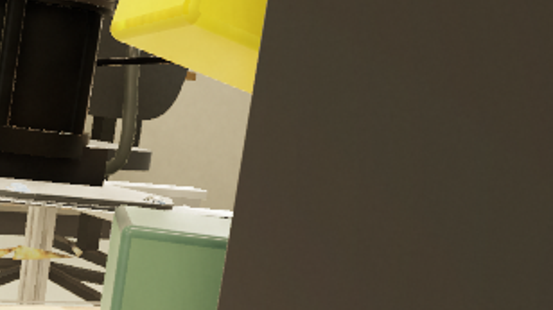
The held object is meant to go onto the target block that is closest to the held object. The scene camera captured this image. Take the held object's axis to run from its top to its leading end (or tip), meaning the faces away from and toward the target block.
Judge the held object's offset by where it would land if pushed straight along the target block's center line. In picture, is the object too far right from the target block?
Yes
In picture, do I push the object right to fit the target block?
No
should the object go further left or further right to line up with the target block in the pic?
further left
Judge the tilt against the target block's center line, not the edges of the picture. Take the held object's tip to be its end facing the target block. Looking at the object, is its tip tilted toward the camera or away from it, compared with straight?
toward
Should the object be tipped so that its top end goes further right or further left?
left
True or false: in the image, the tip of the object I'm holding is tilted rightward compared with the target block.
False
